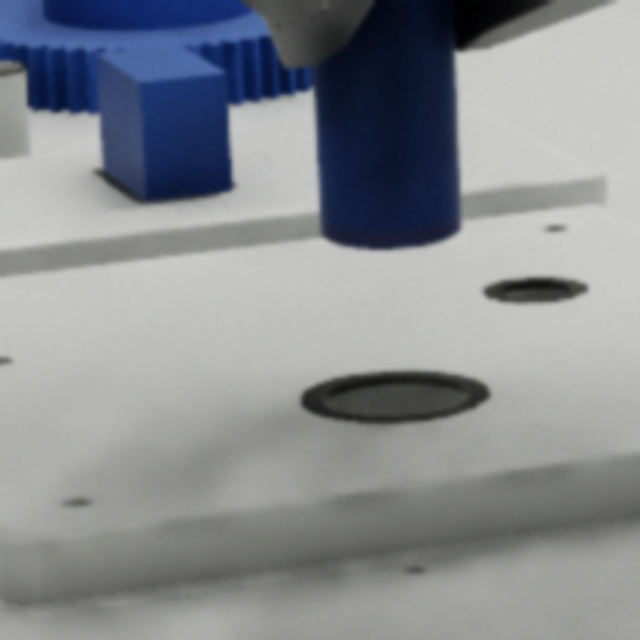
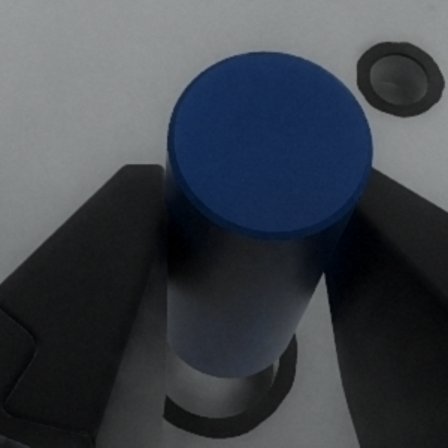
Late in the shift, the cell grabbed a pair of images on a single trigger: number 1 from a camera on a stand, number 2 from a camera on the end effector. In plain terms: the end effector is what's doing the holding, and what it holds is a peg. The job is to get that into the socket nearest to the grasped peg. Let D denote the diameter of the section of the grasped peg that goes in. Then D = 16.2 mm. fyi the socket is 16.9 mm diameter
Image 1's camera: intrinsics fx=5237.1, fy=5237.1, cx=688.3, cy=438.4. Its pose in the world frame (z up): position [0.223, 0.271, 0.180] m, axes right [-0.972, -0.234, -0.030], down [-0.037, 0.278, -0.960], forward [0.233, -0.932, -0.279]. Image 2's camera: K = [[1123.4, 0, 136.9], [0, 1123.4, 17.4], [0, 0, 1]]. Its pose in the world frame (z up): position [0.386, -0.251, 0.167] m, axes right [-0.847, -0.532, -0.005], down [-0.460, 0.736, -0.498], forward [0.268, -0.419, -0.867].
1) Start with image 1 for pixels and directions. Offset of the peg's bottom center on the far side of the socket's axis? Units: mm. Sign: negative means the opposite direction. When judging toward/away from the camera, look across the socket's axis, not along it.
0.3
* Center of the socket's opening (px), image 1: (396, 396)
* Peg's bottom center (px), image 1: (391, 233)
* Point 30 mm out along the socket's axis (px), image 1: (383, 143)
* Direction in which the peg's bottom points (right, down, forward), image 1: [0.03, 0.96, 0.28]
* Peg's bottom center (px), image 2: (227, 308)
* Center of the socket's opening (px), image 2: (214, 350)
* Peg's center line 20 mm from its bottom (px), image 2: (240, 255)
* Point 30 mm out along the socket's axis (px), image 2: (229, 283)
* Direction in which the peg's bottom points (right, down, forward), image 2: [0.00, 0.49, 0.87]
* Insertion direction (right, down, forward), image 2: [0.00, 0.50, 0.87]
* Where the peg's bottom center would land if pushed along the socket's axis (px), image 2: (217, 348)
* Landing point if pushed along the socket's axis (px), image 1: (399, 395)
